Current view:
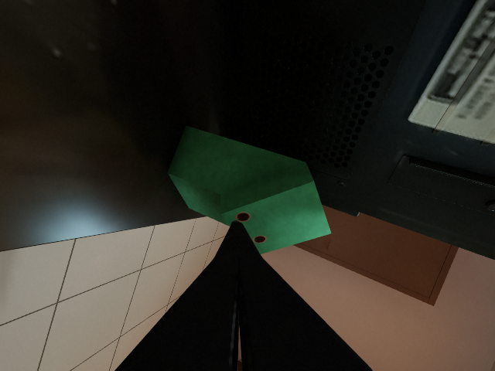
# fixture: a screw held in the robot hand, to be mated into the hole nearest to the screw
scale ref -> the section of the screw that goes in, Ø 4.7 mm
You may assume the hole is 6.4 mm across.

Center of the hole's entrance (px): (243, 217)
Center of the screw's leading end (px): (235, 223)
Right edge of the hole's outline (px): (249, 216)
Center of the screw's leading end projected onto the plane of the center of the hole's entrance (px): (235, 219)
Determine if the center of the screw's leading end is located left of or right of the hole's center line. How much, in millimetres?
Left, 3.9 mm
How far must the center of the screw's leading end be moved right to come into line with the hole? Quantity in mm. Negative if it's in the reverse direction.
+3.9
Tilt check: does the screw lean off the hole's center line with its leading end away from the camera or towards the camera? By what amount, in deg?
Hard to tell from this view: probably between 5° away and 37° away. A closer look or another angle would help.
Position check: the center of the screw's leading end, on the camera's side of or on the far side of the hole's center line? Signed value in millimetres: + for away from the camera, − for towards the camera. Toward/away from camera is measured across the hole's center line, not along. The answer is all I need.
+1.9
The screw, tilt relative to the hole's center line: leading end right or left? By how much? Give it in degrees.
Unclear from this view: probably between 27° left and 5° right. I'd look again from closer, or from another side.
